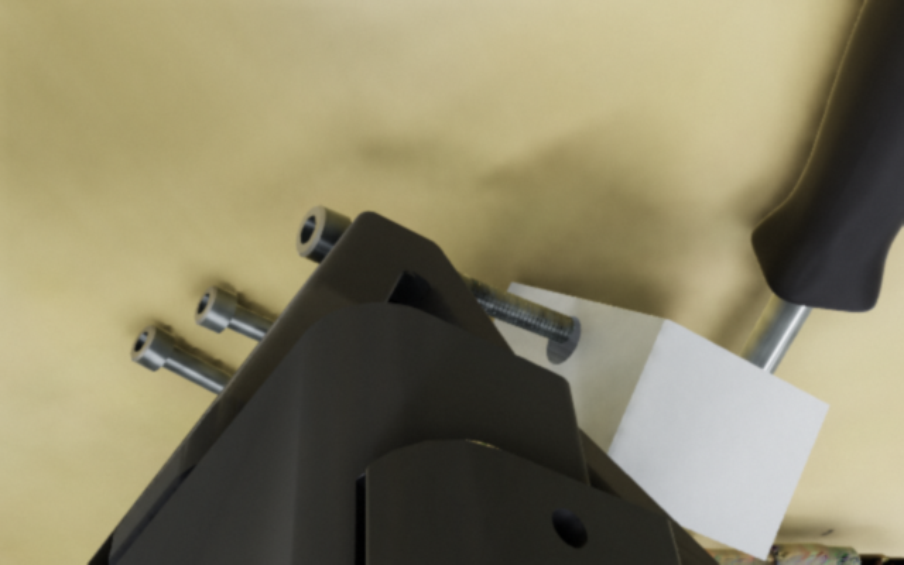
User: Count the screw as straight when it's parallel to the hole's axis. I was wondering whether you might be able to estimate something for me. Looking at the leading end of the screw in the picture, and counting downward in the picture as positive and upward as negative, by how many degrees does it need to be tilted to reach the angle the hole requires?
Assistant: +4°
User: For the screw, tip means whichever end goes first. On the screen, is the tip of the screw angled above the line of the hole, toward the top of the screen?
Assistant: Yes
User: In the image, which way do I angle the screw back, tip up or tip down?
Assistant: Tip down
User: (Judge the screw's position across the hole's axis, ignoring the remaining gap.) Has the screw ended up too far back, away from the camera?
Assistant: No
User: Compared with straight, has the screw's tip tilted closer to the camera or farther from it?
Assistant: Farther from the camera.
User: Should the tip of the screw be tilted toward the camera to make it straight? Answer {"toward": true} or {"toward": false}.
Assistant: {"toward": true}
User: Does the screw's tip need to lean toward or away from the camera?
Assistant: It needs to lean toward the camera.
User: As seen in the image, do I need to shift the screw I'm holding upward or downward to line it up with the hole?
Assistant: downward
